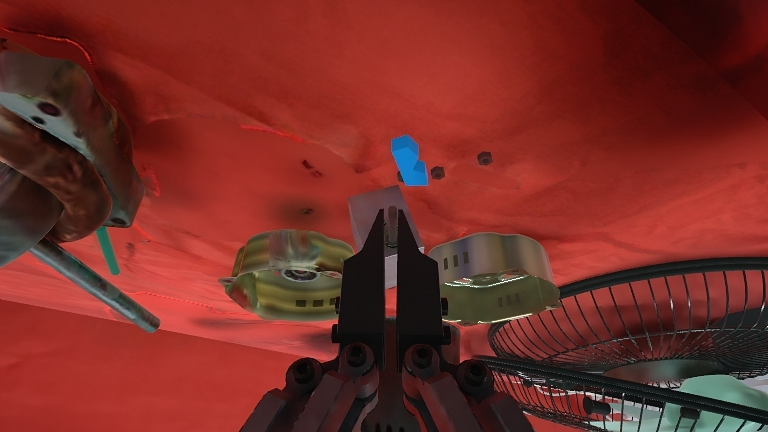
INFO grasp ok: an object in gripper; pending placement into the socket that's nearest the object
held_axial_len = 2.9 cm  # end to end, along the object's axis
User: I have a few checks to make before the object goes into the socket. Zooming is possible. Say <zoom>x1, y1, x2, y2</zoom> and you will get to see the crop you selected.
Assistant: <zoom>350, 180, 450, 280</zoom>
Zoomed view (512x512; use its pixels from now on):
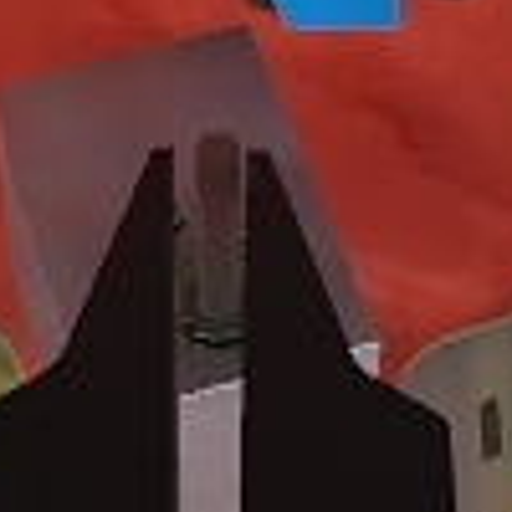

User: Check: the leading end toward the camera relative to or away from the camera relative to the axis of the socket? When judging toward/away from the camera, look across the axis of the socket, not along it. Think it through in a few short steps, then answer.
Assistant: Leading end at (217, 315), socket at (220, 302)
Gap along the axis ≈ 1.7 mm
Pushed straight in, it lands at (217, 324)
Its miss has a component of 22.0 px toward the camera
Scale that way ≈ 10.17 px/mm
Offset = 22.0 / 10.17 = 2.2 mm
Final answer: Toward

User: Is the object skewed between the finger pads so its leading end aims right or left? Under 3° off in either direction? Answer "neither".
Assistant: neither

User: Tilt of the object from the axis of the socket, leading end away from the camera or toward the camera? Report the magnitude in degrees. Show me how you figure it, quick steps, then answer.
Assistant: If it were straight, the object would be seen about 29° from end-on
It's seen about 25° from end-on
Its back end leans 29 - 25 = 4° toward the camera, so its leading end points away from the camera
Final answer: Away, 4°
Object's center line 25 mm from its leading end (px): (217, 175)
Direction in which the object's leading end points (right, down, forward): [0.02, 0.47, 0.88]
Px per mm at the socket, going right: 11.6
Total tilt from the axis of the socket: 5°
